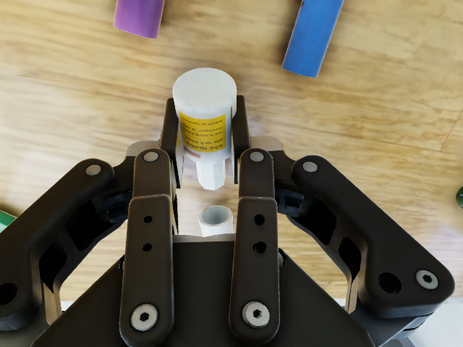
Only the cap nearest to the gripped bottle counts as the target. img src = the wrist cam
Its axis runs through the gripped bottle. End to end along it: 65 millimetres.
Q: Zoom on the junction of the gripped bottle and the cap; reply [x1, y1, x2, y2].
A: [110, 50, 320, 260]
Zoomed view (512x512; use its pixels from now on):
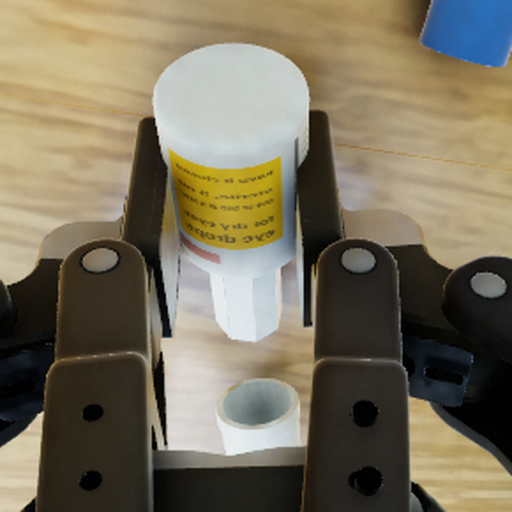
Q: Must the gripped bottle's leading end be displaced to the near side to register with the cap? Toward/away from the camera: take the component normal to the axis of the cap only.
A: yes
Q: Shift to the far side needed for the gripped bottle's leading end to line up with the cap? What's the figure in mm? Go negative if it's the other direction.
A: -5.9
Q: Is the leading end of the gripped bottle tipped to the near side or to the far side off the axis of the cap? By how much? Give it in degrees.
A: far side, 24 degrees
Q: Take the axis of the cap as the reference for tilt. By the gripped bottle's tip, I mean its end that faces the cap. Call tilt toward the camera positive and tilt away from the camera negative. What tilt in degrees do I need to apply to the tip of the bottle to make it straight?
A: +24°
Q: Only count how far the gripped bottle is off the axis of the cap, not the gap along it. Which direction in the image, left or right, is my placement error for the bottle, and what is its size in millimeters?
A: Right, 0.9 mm
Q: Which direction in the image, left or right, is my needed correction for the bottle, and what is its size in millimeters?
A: Left, 0.9 mm
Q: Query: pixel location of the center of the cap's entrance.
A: [257, 402]
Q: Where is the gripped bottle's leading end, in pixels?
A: [249, 314]
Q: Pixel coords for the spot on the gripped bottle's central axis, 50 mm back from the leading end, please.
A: [236, 155]
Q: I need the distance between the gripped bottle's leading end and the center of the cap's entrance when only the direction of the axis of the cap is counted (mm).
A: 20.5 mm
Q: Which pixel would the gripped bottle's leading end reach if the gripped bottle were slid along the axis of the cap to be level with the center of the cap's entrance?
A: [259, 386]
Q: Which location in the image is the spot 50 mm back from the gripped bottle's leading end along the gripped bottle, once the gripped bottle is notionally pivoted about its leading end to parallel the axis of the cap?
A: [219, 98]
